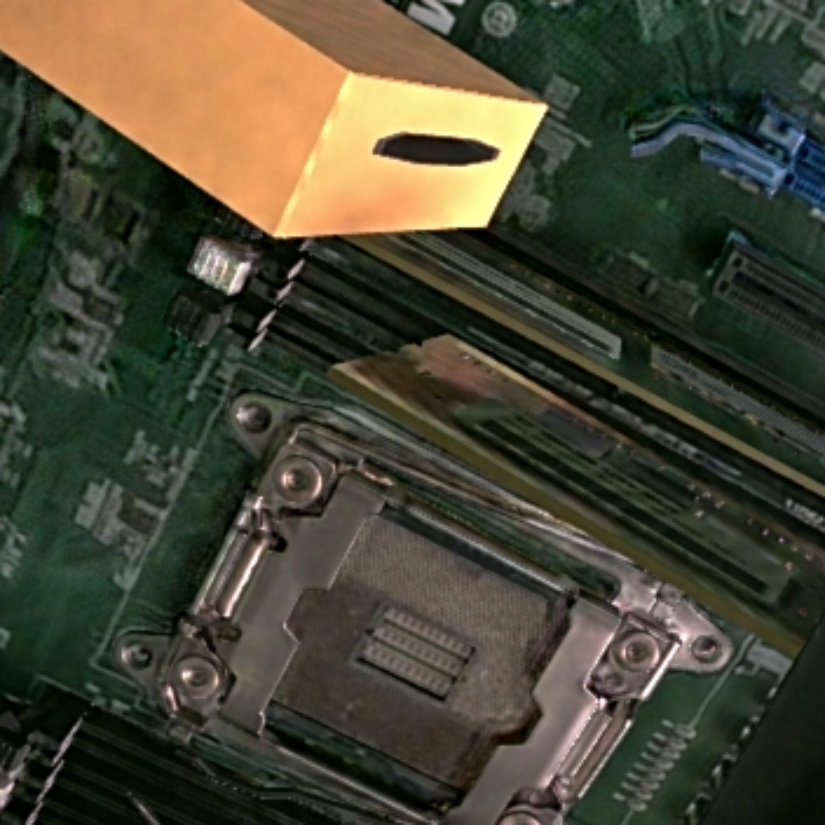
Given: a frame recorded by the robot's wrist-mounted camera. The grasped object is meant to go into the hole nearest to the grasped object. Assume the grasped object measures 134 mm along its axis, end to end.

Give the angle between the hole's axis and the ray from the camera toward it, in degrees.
66.2 degrees
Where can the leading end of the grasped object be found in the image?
(392, 353)
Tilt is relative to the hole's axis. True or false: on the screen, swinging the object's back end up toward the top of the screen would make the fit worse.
True
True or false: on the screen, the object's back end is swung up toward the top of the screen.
True
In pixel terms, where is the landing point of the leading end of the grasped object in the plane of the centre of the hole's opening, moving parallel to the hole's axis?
(305, 292)
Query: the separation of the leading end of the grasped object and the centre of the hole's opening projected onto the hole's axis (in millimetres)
13.8 mm
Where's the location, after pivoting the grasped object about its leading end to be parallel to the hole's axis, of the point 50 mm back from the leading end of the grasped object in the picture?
(734, 590)
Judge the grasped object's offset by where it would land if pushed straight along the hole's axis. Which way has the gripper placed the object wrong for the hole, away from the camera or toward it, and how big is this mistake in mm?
Toward the camera, 10.7 mm.
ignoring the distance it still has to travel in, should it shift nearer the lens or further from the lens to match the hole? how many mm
further from the lens, 10.7 mm
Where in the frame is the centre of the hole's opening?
(443, 150)
